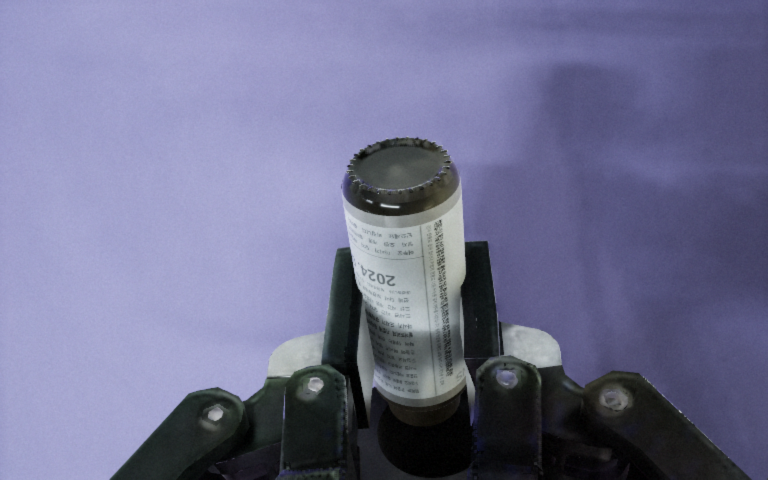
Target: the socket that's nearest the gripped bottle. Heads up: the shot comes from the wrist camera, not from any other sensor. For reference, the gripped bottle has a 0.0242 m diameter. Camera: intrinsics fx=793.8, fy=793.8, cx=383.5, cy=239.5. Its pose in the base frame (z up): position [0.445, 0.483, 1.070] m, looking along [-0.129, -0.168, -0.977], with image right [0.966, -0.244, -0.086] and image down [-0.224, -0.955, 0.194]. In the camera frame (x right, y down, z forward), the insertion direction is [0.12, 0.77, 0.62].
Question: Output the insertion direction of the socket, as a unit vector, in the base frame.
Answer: [-0.13, -0.87, -0.47]
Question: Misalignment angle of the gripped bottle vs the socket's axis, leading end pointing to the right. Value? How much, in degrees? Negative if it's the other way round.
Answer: -1
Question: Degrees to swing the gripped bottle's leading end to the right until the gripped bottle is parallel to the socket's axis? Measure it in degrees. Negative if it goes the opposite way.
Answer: +1
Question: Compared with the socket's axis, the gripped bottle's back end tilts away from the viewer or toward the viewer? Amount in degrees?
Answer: 1 degree away
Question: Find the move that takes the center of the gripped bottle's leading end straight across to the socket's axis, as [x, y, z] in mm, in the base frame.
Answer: [1.6, -4.7, 8.2]
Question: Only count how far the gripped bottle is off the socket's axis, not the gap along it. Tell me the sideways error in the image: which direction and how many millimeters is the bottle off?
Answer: Left, 1 mm
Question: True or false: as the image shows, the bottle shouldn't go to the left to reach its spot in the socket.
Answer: True
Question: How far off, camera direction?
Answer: 9 mm too far from the camera.
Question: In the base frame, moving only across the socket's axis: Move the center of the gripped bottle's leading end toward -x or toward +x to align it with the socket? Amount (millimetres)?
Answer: 2 mm +x
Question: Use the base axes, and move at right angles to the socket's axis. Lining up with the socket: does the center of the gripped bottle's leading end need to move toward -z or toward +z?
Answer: +z
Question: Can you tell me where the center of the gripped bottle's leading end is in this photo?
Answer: (424, 397)
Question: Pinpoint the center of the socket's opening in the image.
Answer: (434, 428)
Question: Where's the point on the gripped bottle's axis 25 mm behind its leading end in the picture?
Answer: (416, 326)
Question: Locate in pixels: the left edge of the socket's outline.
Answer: (377, 435)
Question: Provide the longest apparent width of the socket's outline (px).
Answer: 115
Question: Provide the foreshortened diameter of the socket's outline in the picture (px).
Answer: 93
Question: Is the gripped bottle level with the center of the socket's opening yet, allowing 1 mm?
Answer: yes
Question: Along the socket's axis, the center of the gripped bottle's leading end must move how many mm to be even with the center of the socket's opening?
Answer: 0 mm
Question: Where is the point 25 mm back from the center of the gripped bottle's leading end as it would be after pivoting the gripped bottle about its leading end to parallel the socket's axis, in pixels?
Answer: (414, 327)
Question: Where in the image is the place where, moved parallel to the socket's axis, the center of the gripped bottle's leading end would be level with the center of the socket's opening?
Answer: (424, 398)
